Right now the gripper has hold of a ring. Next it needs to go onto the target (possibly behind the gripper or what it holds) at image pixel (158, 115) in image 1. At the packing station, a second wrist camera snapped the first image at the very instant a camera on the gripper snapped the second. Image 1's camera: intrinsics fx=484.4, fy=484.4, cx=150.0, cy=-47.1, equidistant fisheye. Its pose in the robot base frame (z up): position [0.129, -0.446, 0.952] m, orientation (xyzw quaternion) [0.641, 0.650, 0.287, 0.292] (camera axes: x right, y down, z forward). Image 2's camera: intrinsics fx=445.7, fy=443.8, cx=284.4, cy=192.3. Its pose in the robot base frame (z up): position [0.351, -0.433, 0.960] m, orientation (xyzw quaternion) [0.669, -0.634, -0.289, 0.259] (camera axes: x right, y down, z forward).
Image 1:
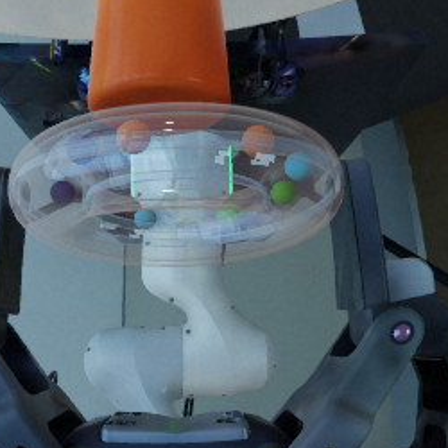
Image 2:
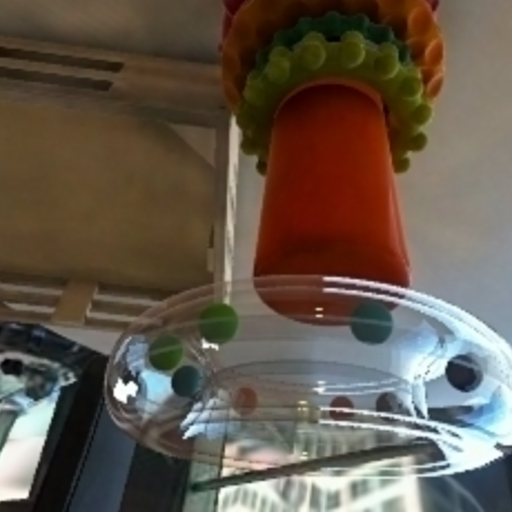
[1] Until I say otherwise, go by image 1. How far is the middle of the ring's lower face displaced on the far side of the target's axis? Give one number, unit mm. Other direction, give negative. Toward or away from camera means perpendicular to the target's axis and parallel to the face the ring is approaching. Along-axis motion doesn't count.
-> 0.3
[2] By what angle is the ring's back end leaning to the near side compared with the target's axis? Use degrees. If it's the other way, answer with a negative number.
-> 6
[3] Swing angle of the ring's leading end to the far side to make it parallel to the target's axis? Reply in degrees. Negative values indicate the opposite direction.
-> -6
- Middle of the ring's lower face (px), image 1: [176, 165]
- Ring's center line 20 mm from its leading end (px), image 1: [176, 237]
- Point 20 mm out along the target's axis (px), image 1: [158, 185]
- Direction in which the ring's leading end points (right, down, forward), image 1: [0.01, -0.67, 0.74]
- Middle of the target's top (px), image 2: [331, 293]
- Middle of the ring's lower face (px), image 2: [311, 347]
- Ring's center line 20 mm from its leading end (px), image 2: [309, 446]
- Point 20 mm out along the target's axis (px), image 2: [332, 372]
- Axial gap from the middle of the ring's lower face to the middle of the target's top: 14.5 mm
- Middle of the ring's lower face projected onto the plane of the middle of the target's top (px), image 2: [312, 292]
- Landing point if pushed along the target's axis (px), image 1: [175, 116]
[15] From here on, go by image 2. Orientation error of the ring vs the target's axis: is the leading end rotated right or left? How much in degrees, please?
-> 0°
